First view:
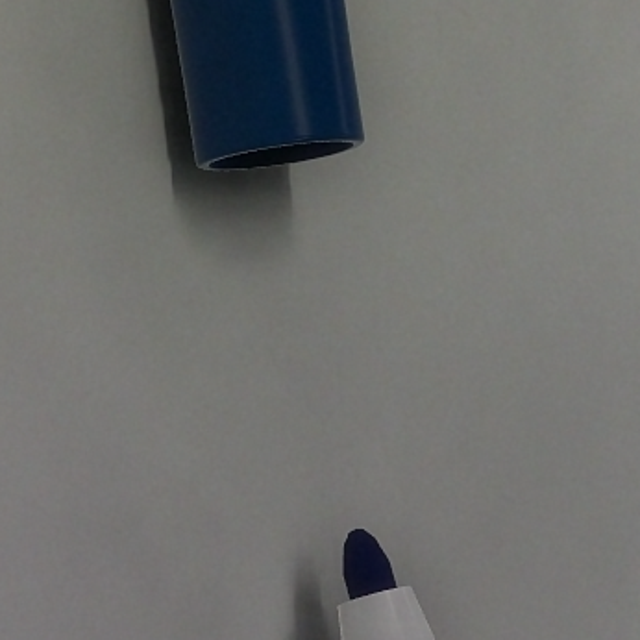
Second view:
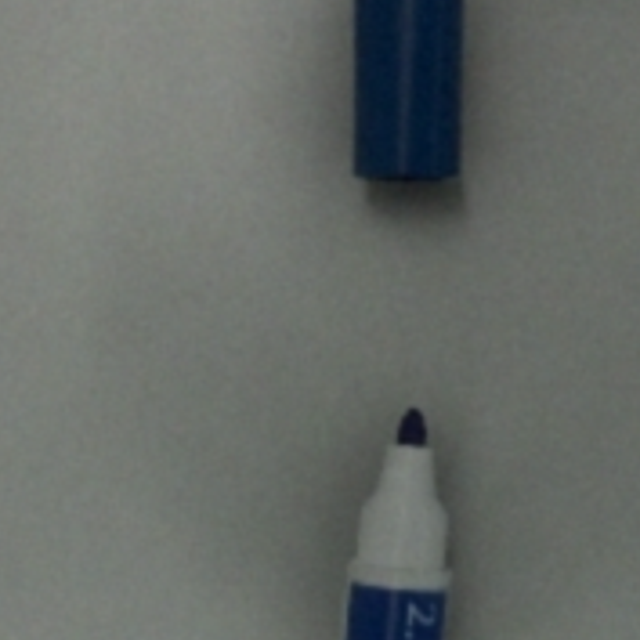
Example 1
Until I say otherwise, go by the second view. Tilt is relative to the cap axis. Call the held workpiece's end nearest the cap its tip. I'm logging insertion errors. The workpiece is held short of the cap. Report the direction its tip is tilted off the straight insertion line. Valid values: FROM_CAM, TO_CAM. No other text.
FROM_CAM
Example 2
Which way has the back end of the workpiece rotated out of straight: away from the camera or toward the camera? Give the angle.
Toward the camera, 14°
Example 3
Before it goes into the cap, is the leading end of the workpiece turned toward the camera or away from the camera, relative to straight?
away
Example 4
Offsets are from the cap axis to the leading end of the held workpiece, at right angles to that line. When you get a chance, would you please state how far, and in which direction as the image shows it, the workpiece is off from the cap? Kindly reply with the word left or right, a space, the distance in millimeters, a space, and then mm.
right 1.8 mm
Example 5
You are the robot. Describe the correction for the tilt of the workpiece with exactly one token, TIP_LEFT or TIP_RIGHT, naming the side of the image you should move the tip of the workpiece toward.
TIP_LEFT
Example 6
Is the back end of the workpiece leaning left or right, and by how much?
Left, 4°
